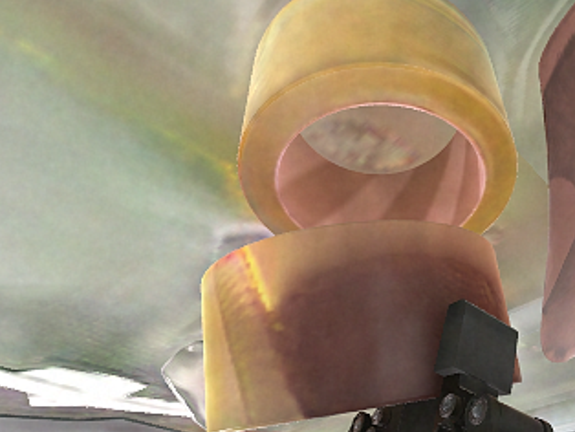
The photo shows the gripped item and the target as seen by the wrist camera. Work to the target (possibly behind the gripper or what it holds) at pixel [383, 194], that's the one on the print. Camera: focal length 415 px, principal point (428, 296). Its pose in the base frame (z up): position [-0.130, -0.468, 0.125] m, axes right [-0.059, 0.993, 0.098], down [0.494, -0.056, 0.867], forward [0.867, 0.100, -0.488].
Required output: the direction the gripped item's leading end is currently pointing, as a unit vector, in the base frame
[-0.26, -0.09, -0.96]
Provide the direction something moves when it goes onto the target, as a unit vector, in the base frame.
[0.00, 0.00, -1.00]
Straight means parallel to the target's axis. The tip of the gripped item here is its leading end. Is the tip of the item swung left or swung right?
It's swung left.
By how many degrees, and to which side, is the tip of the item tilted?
5.4° to the left
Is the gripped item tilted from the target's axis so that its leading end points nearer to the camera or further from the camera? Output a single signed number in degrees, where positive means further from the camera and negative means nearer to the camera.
-15.1
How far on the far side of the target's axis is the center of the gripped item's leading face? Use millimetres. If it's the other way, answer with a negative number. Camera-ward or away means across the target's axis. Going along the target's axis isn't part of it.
4.3
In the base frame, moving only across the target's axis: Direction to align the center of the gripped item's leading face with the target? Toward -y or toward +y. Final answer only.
+y
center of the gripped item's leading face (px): (357, 280)
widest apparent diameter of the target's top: 280 px
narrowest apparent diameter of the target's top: 204 px
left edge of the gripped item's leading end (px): (211, 298)
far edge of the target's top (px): (383, 269)
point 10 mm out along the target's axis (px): (384, 214)
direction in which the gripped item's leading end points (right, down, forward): [-0.16, -0.96, 0.23]
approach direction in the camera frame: [-0.10, -0.87, 0.49]
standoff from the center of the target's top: 37.0 mm
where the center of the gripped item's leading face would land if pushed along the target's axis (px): (356, 202)
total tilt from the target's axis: 16.0 degrees
